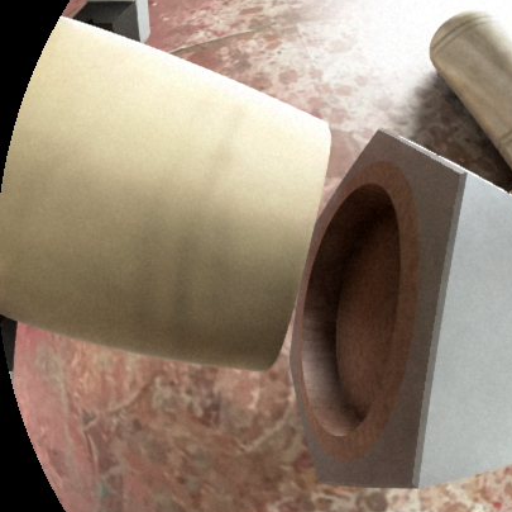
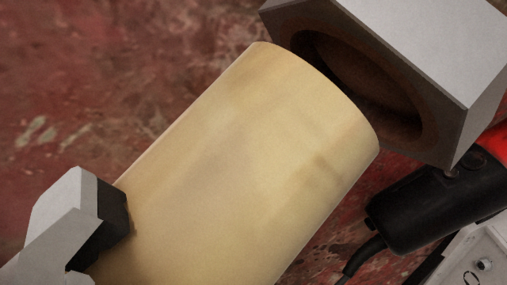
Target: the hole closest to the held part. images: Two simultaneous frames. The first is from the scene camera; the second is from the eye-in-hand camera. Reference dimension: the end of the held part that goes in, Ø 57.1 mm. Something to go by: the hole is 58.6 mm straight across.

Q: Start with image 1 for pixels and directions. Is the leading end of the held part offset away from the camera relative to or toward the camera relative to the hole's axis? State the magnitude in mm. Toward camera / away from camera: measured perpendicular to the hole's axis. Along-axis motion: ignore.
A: 3.1 mm away
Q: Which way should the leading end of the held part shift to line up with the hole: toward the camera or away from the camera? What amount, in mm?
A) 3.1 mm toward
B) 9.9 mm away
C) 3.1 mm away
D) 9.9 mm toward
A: A
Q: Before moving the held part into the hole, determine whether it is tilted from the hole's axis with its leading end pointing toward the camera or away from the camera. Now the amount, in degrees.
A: 0°
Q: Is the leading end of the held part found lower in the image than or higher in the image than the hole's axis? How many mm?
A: 10.9 mm higher
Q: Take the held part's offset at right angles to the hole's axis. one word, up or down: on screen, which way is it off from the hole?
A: up
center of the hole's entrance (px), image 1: x=335, y=305
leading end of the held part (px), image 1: x=283, y=244
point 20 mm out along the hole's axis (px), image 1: x=251, y=288
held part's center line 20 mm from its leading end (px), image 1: x=201, y=220
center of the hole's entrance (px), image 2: x=350, y=90
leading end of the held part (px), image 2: x=312, y=100
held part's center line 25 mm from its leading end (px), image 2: x=264, y=154
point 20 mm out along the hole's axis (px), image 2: x=315, y=130
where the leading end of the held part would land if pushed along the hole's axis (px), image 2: x=339, y=69
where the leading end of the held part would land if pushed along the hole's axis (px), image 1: x=340, y=259
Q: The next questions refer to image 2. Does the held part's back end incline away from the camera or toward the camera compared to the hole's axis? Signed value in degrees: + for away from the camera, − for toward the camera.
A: 0
